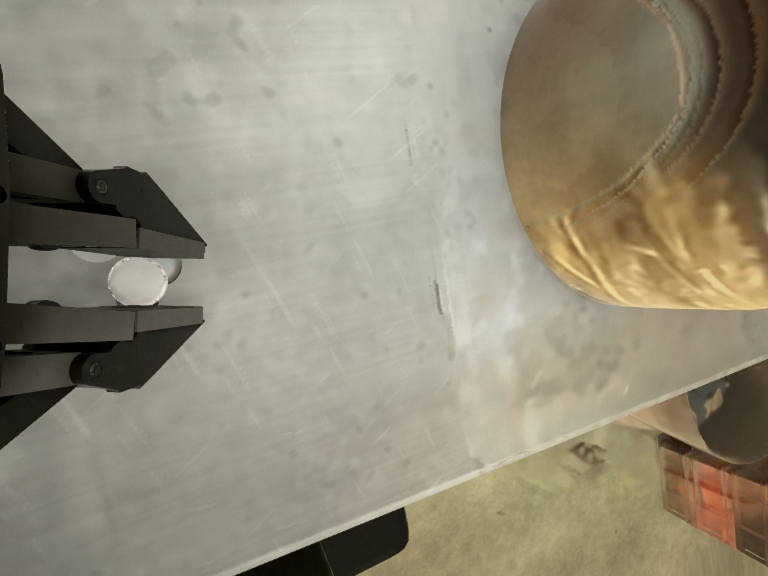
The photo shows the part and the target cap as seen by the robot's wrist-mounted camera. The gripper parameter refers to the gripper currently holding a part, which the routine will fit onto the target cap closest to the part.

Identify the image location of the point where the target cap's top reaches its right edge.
(182, 264)
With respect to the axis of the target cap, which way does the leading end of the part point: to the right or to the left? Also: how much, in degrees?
Unclear from this view: somewhere between 22° left and 10° right. I'd look again from closer, or from another side.
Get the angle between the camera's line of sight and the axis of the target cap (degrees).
6°
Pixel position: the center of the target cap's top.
(156, 264)
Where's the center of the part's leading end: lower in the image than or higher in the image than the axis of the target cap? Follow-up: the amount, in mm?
lower, 6 mm
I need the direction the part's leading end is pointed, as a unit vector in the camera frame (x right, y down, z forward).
[-0.47, -0.04, 0.88]
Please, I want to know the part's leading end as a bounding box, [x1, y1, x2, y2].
[108, 255, 167, 307]
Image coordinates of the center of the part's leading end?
(138, 281)
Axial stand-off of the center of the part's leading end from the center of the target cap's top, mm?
Unclear from nearly end-on: roughly 17 to 39 mm. A side view would settle it.
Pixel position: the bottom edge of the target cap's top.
(157, 287)
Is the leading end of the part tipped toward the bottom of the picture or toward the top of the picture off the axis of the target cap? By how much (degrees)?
Hard to tell from this view: somewhere between 6° up and 29° down. A closer look or another angle would help.
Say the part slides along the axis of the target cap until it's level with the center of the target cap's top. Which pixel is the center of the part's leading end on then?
(147, 278)
